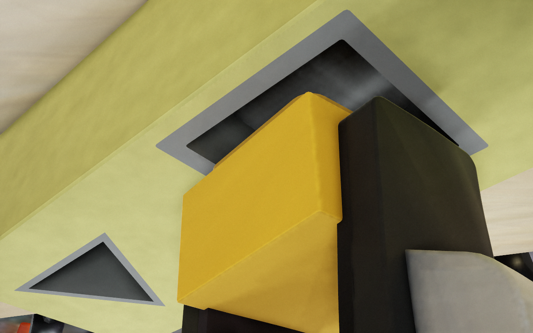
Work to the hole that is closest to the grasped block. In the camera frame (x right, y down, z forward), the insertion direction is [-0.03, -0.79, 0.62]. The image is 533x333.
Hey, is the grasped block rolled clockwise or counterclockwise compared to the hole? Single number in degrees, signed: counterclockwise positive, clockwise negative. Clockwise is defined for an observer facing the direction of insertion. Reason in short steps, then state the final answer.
Across its leading end, its midline runs from (252, 131) to (369, 186)
Matched to the hole, that would run from (261, 125) to (360, 191)
So it's rolled about 9° counterclockwise
Answer: 9
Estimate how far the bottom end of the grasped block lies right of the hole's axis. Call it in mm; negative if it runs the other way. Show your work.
Leading end at (314, 160), hole at (323, 146)
Gap along the axis ≈ 1.2 mm
Pushed straight in, it lands at (314, 155)
Its miss has a component of 10.7 px left
Scale that way ≈ 5.96 px/mm
Offset = 10.7 / 5.96 = 1.8 mm
Answer: -1.8
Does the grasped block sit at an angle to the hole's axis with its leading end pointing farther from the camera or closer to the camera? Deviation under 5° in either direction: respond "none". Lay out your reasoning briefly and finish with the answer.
Leading end at (314, 160)
20 mm back along its center line: (324, 268)
If it were straight, that would be at (325, 265)
The difference has a component of 2.4 px farther from the camera
At about 3.25 px/mm, that's 2.4 / 3.25 = 0.7 mm
Its tail end leans asin(0.7 / 20) = 2° that way, so its leading end points closer to the camera
Answer: none
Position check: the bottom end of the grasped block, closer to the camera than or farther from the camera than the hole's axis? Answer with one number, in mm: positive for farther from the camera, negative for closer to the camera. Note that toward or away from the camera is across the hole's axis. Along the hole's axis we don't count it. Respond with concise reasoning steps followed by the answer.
Leading end at (314, 160), hole at (323, 146)
Gap along the axis ≈ 1.2 mm
Pushed straight in, it lands at (314, 155)
Its miss has a component of 8.3 px farther from the camera
Scale that way ≈ 3.75 px/mm
Offset = 8.3 / 3.75 = 2.2 mm
Answer: 2.2
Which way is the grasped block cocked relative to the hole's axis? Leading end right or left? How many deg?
0°
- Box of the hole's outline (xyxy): [184, 38, 460, 221]
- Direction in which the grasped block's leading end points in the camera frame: [-0.03, -0.81, 0.59]
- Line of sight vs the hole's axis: 50°
